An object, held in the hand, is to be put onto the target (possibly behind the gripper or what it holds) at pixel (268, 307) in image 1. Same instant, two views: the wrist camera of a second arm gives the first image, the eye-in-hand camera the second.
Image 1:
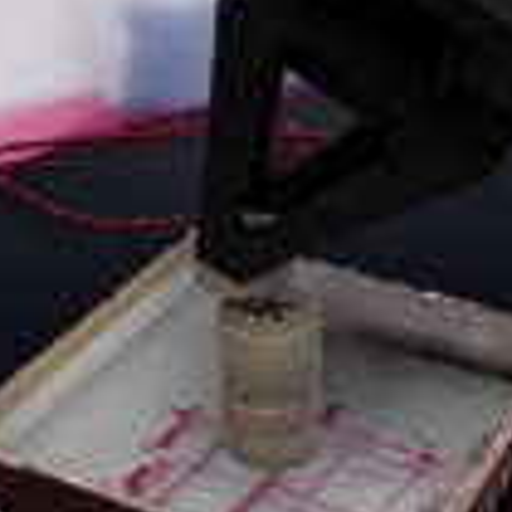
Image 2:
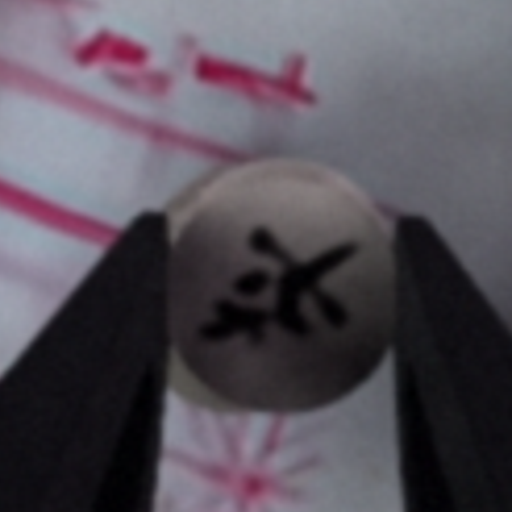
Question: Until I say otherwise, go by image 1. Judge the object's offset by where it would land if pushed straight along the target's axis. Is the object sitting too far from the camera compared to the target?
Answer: Yes
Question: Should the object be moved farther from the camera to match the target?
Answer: No
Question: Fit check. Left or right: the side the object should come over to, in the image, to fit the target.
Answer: Right
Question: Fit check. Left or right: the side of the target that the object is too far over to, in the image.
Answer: Left
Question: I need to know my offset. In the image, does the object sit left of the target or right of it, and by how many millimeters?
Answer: Left of it, 6 mm
